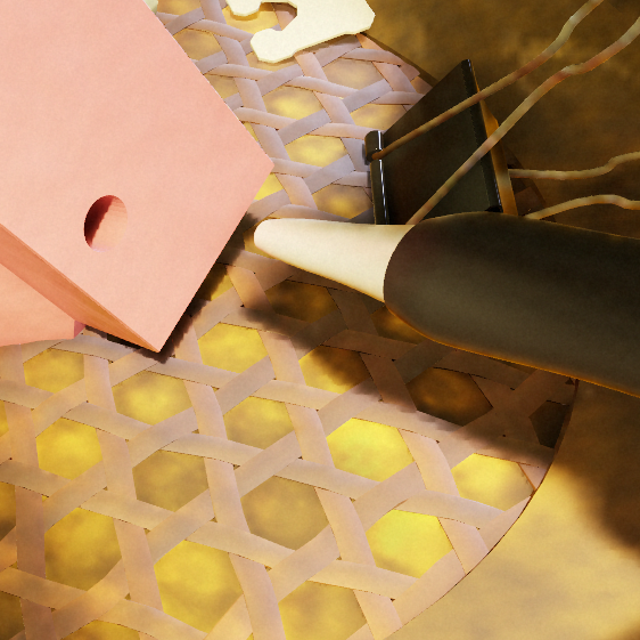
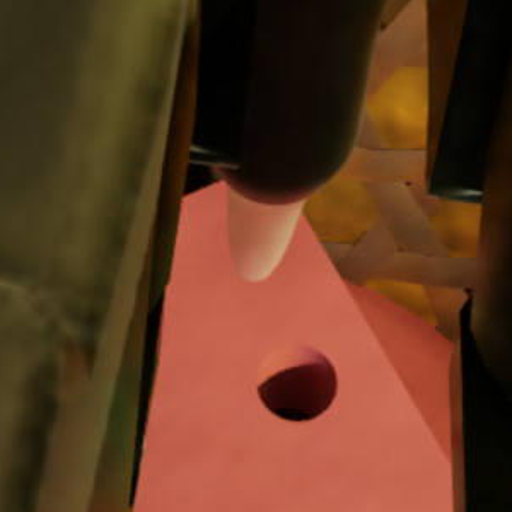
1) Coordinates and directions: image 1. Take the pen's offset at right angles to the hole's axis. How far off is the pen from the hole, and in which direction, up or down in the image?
2.4 mm up

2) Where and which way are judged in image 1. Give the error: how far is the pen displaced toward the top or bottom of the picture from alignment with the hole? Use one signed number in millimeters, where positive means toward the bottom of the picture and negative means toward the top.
-2.4 mm

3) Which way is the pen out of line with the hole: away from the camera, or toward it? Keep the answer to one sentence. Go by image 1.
It is out of line away from the camera.

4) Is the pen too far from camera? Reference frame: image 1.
Yes

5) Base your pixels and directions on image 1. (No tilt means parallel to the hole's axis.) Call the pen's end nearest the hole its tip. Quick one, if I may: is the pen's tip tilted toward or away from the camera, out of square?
Away

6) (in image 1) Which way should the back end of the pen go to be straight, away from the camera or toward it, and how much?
Away from the camera, 2 degrees.

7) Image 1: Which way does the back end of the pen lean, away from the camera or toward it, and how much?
Toward the camera, 2 degrees.
